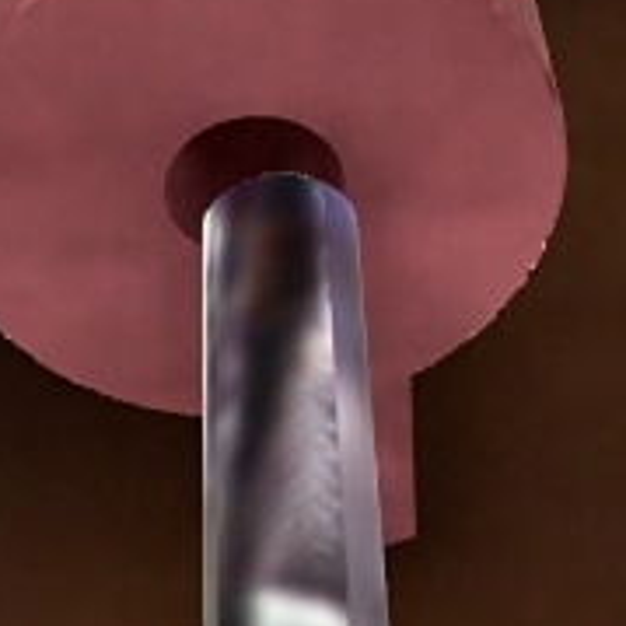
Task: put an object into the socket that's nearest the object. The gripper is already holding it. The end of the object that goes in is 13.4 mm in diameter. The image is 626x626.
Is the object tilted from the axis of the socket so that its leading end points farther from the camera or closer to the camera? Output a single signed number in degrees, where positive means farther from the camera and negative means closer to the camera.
-12
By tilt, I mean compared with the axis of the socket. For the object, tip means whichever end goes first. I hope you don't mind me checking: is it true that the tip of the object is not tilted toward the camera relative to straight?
No
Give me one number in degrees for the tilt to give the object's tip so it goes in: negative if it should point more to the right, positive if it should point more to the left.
+2°
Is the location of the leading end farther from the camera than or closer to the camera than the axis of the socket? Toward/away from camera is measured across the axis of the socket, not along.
Closer
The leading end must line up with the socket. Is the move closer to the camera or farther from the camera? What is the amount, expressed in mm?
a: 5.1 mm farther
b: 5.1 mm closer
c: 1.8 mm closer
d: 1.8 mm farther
d
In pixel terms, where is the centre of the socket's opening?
(254, 188)
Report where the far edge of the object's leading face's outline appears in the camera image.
(282, 241)
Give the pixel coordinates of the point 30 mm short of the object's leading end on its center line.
(291, 509)
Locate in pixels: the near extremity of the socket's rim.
(249, 115)
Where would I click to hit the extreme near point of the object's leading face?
(276, 160)
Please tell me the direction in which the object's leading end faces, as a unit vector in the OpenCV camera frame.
[-0.09, -0.69, 0.71]
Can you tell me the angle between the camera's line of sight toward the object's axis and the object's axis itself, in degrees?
51 degrees
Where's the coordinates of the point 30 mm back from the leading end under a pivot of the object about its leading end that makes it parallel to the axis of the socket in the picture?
(299, 455)
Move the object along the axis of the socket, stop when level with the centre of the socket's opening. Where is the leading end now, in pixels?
(276, 169)
